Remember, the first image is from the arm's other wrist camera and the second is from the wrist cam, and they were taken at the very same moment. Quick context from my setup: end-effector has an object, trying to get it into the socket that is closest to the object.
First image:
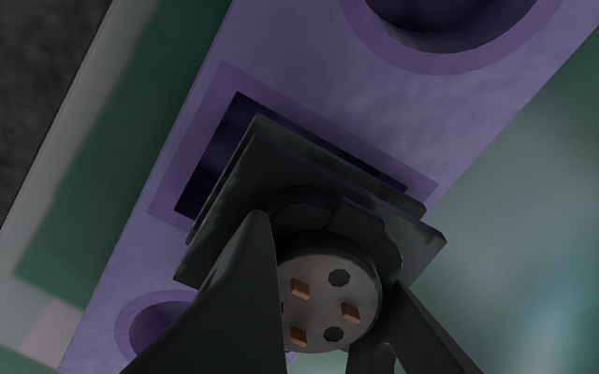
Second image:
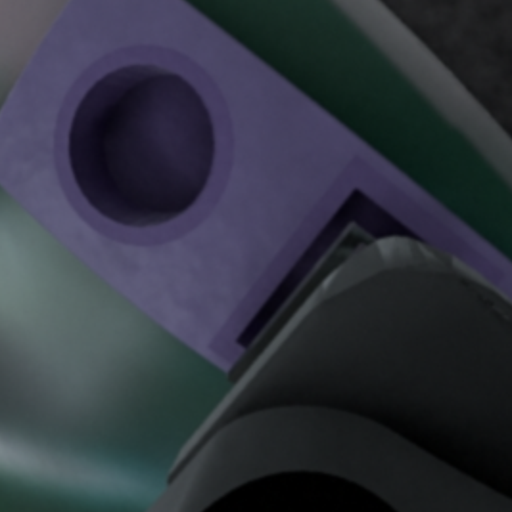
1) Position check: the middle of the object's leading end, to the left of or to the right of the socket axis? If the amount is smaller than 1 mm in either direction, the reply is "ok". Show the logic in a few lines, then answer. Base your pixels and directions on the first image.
Leading end at (304, 220), socket at (287, 199)
Gap along the axis ≈ 8.0 mm
Pushed straight in, it lands at (305, 204)
Its miss has a component of 18.3 px right
Scale that way ≈ 3.45 px/mm
Offset = 18.3 / 3.45 = 5.3 mm
Final answer: Right
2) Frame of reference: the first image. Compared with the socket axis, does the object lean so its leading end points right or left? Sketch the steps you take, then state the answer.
Leading end at (304, 220)
30 mm back along its center line: (313, 289)
If it were straight, that would be at (299, 298)
The difference has a component of 12.1 px right
At about 4.6 px/mm, that's 12.1 / 4.6 = 2.6 mm
Its rear end leans asin(2.6 / 30) = 5° that way, so its leading end points left
Final answer: Left
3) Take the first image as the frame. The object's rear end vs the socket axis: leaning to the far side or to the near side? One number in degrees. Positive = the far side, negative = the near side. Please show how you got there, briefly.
If it were straight, the object would be seen about 35° from end-on
It's seen about 30° from end-on
Its rear end leans 35 - 30 = 5° to the near side, so its leading end points to the far side
Final answer: -5
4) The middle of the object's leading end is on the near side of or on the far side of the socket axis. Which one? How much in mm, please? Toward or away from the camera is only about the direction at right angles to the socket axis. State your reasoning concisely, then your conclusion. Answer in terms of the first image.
The first image: leading end at (304, 220), socket at (287, 199)
The second image: leading end at (349, 343), socket at (356, 314)
Let g be the gap along the axis, d the offset away from the first image's camera, and s the offset to the right in the first image
s ≈ 5.3 mm
In the first image it looks 5.2 mm out along the axis: 0.54 g + 0.84 d - 0.03 s = 5.2
In the second image it looks 7.1 mm out along the axis: 0.37 g - 0.35 d + 0.86 s = 7.1
Solving: g = 8.0 mm, d = 1.2 mm
Final answer: Far side, 1.2 mm
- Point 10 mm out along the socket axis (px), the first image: (285, 218)
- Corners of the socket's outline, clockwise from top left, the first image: (236, 90), (409, 187), (327, 283), (172, 210)
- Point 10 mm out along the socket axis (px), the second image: (359, 328)
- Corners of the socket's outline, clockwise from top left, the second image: (355, 187), (478, 282), (358, 420), (234, 341)
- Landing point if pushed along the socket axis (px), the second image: (347, 331)
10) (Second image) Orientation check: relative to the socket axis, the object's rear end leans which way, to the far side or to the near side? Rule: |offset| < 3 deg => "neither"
Far side
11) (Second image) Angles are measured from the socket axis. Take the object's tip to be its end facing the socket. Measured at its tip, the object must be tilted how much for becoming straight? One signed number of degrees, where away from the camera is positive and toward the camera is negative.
+7°
